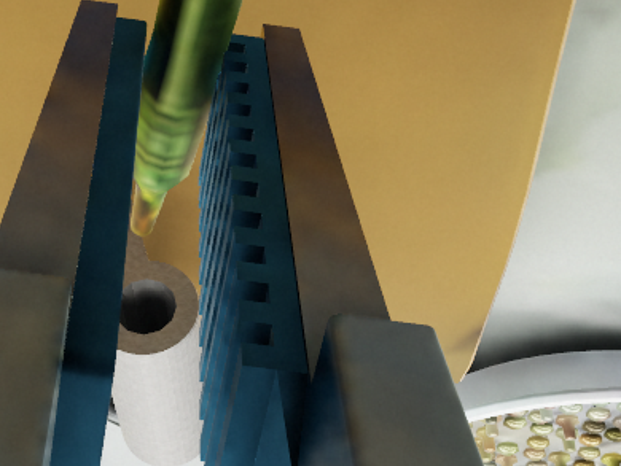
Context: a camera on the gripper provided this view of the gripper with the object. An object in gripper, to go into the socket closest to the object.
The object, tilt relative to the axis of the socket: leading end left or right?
Left
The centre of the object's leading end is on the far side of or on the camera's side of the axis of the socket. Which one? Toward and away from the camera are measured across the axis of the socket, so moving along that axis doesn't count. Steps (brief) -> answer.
Leading end at [142, 225], socket at [145, 306]
Gap along the axis ≈ 14.3 mm
Pushed straight in, it lands at [151, 280]
Its miss has a component of 23.9 px away from the camera
Scale that way ≈ 5.98 px/mm
Offset = 23.9 / 5.98 = 4.0 mm
Answer: Far side
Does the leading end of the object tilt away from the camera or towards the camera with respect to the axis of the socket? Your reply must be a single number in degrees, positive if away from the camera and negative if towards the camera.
17
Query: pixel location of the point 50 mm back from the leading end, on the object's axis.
[185, 58]
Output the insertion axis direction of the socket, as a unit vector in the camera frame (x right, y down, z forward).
[0.10, 0.67, 0.73]
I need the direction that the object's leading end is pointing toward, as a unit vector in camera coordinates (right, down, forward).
[-0.08, 0.45, 0.89]
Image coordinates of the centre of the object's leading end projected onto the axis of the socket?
[134, 251]
